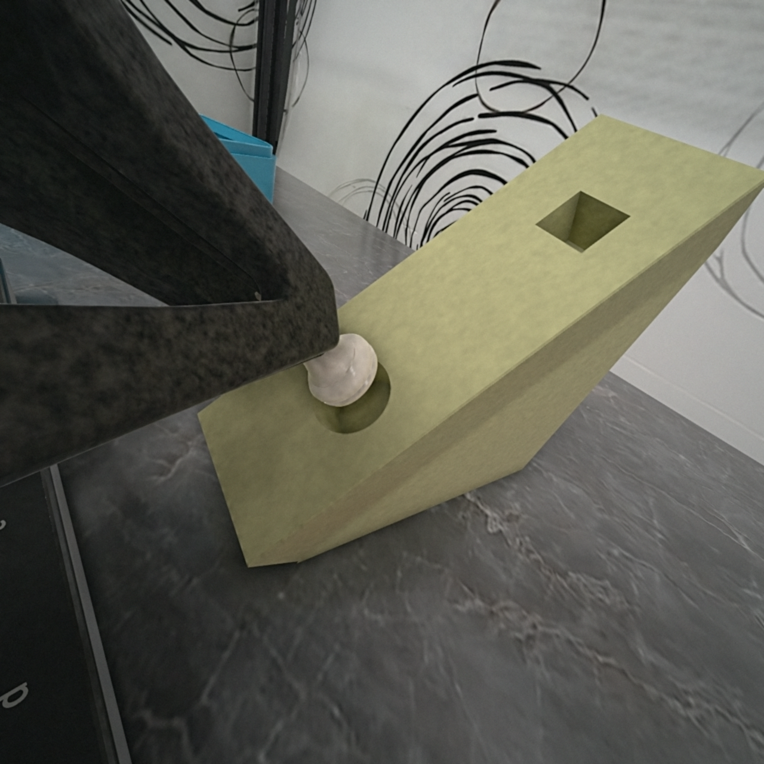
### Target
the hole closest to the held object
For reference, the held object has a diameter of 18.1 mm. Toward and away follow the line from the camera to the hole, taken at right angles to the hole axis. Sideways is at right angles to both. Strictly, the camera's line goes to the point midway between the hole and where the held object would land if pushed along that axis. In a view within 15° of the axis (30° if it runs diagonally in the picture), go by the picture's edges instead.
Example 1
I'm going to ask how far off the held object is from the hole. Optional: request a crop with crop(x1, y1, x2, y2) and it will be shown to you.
crop(250, 270, 430, 450)
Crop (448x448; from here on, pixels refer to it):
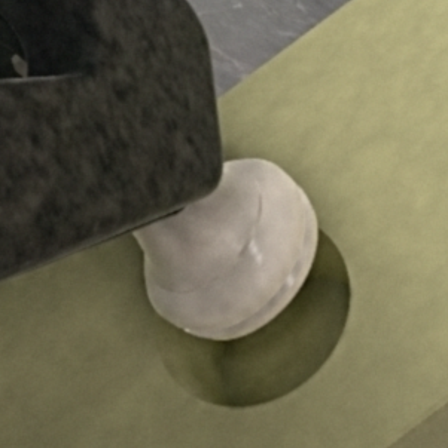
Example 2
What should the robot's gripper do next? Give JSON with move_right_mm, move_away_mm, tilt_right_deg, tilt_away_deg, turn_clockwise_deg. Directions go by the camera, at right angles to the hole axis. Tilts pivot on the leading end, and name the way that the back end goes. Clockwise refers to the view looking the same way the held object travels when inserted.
{"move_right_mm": -2.8, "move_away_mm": -2.4, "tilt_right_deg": 8, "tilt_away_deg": -15, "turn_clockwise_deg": 0}
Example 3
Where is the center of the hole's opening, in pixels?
[249, 304]
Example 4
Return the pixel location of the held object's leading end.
[246, 261]
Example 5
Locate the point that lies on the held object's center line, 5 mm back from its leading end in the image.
[214, 237]
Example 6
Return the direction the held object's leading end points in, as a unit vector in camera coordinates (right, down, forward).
[0.54, 0.44, 0.72]
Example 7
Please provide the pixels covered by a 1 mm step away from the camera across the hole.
8.4
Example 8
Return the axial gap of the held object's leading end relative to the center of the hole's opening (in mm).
2.5 mm
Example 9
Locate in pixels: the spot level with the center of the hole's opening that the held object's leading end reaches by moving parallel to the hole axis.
[256, 271]
